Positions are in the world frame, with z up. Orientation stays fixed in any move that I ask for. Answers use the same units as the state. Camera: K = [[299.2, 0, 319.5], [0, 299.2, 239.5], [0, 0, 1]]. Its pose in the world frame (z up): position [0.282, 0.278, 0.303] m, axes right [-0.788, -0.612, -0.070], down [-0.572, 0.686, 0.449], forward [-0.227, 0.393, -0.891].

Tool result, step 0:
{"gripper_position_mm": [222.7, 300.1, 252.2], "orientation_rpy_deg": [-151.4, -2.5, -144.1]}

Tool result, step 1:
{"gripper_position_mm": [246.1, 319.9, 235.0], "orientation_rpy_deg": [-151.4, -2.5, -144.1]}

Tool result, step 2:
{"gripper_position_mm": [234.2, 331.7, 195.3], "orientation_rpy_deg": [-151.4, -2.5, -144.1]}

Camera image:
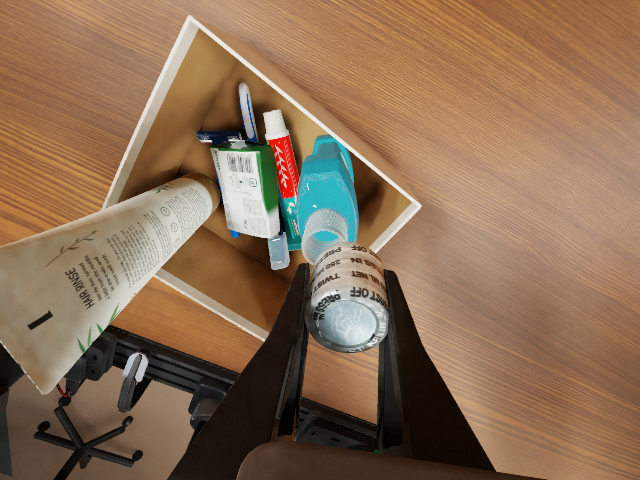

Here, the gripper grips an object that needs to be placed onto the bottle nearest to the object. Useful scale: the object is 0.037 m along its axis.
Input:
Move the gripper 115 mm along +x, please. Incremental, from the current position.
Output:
[115.0, 0.0, 0.0]

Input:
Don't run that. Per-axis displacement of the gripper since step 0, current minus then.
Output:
[11.5, 31.6, -56.9]

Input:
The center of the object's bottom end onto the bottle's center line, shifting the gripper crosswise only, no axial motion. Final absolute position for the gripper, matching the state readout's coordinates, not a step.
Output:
[244.8, 338.2, 195.3]
